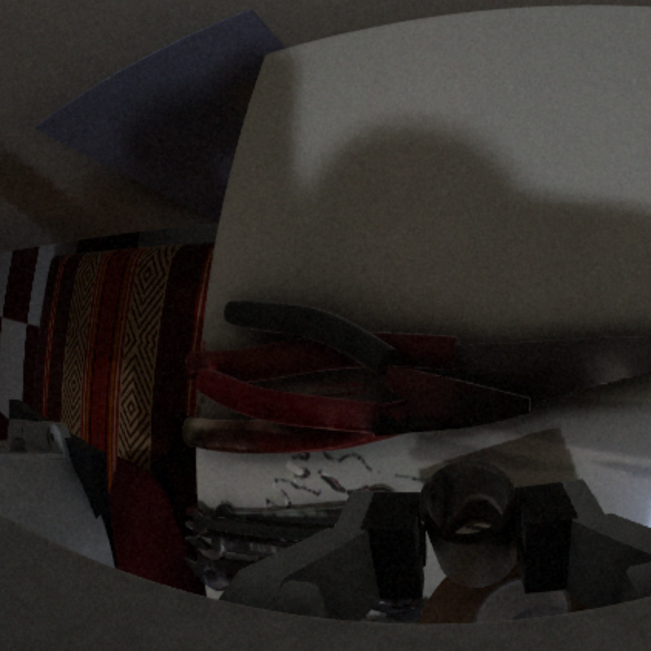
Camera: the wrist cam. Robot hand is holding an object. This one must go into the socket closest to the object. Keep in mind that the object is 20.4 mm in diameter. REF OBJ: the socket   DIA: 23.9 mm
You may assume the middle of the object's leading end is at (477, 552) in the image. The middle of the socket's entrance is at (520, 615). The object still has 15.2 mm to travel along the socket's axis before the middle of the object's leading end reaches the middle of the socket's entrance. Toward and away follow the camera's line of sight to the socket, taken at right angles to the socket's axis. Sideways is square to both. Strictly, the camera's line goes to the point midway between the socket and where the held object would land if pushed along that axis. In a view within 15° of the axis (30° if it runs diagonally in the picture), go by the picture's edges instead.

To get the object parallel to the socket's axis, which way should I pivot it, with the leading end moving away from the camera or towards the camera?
towards
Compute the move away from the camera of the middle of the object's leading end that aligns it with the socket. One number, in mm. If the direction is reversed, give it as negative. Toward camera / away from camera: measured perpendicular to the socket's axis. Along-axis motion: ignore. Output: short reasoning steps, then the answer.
Leading end at (477, 552), socket at (520, 615)
Gap along the axis ≈ 15.2 mm
Pushed straight in, it lands at (498, 583)
Its miss has a component of 39.5 px away from the camera
Scale that way ≈ 2.88 px/mm
Offset = 39.5 / 2.88 = 13.7 mm
Answer: -13.7
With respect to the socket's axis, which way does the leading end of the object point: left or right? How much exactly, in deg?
left, 9°
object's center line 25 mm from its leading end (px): (467, 502)
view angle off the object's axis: 26°
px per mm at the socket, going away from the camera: 3.1
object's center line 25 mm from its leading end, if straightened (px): (436, 485)
